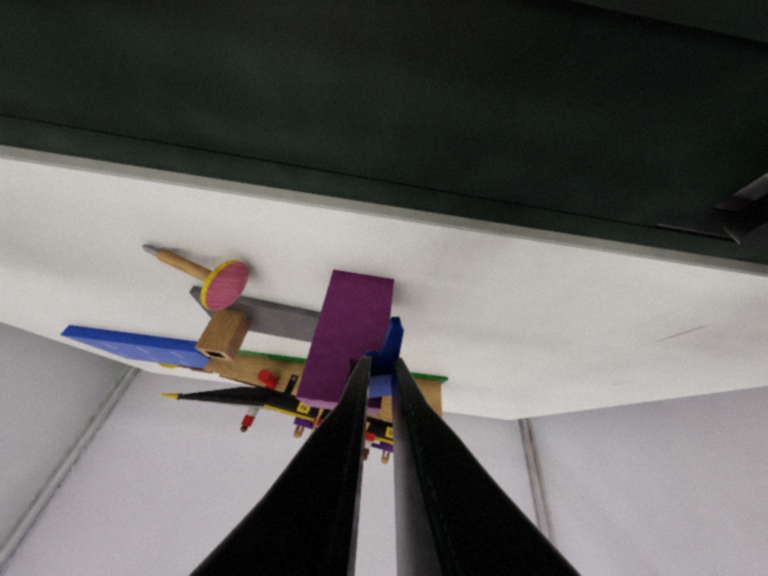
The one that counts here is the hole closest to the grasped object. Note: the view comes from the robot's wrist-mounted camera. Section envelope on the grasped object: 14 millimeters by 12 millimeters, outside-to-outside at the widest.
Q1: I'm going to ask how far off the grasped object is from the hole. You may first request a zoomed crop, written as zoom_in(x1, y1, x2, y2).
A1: zoom_in(320, 310, 450, 440)
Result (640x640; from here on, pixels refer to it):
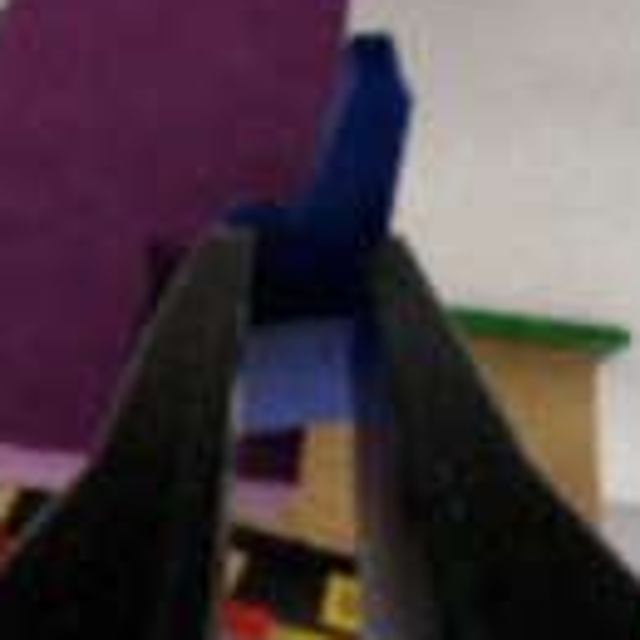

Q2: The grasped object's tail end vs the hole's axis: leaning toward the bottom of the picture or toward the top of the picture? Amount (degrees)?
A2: Up, 10°

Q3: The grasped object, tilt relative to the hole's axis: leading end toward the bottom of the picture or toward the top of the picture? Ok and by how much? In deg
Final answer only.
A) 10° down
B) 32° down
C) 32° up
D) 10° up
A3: A

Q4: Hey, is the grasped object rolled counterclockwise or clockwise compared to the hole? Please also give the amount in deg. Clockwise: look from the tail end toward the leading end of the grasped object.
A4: Counterclockwise, 13°

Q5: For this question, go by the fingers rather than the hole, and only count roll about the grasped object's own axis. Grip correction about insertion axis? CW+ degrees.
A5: +9°

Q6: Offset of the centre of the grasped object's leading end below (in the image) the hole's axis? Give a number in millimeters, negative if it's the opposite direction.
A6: 8

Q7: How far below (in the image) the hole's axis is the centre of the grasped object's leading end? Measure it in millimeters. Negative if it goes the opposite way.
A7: 8

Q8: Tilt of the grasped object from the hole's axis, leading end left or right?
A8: Right
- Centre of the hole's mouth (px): [206, 311]
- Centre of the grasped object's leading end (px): [295, 369]
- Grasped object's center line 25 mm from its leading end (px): [302, 266]
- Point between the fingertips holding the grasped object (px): [309, 197]
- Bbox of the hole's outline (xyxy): [126, 241, 282, 385]
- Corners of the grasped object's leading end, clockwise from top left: [226, 322], [350, 308], [368, 419], [235, 436]
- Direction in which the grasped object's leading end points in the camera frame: [-0.04, 0.69, 0.73]

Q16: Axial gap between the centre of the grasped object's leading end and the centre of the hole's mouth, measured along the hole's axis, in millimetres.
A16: Can't tell exactly from nearly end-on: roughly 1 to 16 mm. A side view would settle it.
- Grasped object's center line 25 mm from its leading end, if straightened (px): [324, 314]
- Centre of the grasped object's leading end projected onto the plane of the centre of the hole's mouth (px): [285, 387]
